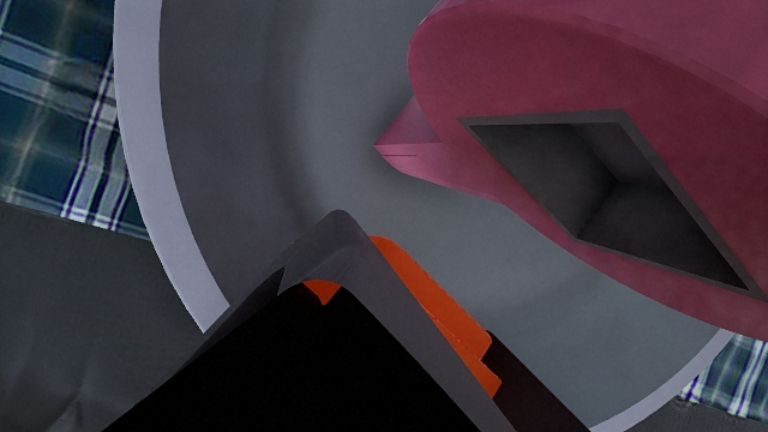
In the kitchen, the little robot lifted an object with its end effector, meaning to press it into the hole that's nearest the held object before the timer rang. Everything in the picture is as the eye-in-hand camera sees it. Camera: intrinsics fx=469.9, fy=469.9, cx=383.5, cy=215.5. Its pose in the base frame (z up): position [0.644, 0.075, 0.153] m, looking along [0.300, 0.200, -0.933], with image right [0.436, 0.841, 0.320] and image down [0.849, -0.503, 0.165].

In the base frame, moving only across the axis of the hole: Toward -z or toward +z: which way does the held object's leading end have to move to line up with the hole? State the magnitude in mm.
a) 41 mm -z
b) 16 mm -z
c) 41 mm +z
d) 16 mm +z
d
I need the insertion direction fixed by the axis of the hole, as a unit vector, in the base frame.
[-0.36, 0.93, 0.00]
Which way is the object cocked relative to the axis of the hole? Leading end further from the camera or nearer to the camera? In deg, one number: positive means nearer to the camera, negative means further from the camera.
-14
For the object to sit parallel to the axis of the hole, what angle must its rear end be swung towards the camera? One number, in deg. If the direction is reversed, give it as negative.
-14
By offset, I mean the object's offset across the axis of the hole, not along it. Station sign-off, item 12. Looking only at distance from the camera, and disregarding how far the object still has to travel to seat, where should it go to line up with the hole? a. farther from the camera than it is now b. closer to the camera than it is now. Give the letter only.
b
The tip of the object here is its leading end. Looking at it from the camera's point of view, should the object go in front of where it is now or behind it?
front
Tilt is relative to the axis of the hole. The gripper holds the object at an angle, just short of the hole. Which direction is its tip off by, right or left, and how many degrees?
Left, 4 degrees
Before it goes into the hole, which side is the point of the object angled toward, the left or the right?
It's angled toward the left.
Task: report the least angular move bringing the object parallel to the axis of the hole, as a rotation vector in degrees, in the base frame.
[13, 5, 4]
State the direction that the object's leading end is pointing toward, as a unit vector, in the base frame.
[-0.28, 0.93, -0.23]
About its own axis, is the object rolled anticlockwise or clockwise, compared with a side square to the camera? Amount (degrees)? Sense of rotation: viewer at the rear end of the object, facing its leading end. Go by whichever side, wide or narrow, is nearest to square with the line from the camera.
clockwise, 28°
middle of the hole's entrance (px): (590, 197)
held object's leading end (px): (403, 283)
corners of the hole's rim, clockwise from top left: (467, 125), (618, 122), (750, 291), (575, 238)
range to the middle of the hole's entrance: 7.7 cm
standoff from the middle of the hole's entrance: 27 mm
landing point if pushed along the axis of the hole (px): (500, 160)
